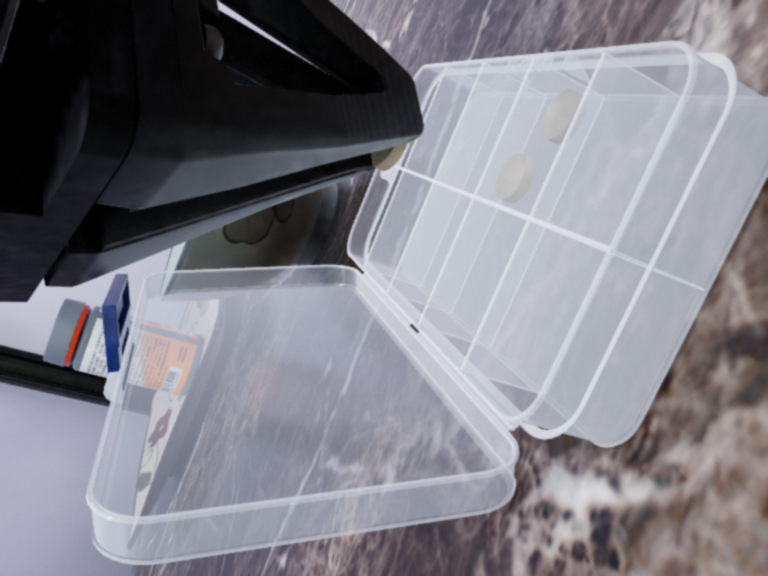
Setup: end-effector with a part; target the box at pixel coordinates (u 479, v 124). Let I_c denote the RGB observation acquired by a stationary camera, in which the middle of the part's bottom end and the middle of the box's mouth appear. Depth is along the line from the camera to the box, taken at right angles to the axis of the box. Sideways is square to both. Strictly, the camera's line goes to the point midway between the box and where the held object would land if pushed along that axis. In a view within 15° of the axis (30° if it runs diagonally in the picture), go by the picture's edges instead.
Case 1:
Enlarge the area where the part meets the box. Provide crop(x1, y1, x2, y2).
crop(210, 0, 600, 390)
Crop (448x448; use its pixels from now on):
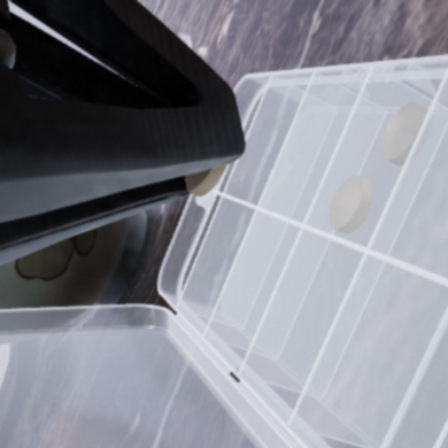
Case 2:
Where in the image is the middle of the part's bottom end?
[216, 173]
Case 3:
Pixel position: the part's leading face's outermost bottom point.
[202, 198]
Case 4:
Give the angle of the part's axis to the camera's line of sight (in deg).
65°
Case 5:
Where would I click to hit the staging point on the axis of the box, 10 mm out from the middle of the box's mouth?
[266, 123]
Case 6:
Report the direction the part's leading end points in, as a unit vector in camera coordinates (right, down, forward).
[0.79, 0.37, 0.49]
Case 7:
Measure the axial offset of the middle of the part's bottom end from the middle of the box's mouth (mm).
12.2 mm
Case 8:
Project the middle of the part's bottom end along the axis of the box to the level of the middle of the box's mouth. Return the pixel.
[266, 195]
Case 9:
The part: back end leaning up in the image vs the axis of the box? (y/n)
Yes
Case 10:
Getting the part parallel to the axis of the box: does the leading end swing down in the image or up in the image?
Up
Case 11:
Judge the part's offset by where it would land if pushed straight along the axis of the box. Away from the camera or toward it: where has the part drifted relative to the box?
Away from it
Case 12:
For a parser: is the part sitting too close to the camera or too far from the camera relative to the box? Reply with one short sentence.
It is too far from the camera.
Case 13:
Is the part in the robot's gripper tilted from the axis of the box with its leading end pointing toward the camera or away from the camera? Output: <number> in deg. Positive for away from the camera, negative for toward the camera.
7
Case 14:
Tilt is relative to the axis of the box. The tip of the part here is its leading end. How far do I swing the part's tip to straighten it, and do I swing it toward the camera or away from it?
7°, toward the camera
